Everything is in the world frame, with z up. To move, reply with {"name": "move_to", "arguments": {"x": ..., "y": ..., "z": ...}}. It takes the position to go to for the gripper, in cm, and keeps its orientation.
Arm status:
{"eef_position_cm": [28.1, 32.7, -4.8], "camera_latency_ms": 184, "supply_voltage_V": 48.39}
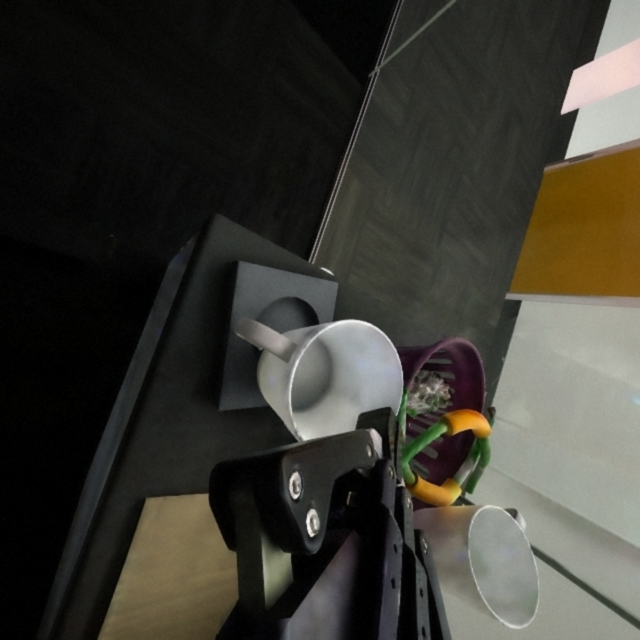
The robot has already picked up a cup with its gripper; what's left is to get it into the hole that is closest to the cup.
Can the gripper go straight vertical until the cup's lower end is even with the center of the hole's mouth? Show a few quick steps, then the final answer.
Now at [28.1, 32.7, -4.8]
Move by [0.0, 0.0, -2.2]
x: 28.1 + 0.0 = 28.1
y: 32.7 + 0.0 = 32.7
z: -4.8 - 2.2 = -7.0
Answer: {"name": "move_to", "arguments": {"x": 28.1, "y": 32.7, "z": -7.0}}
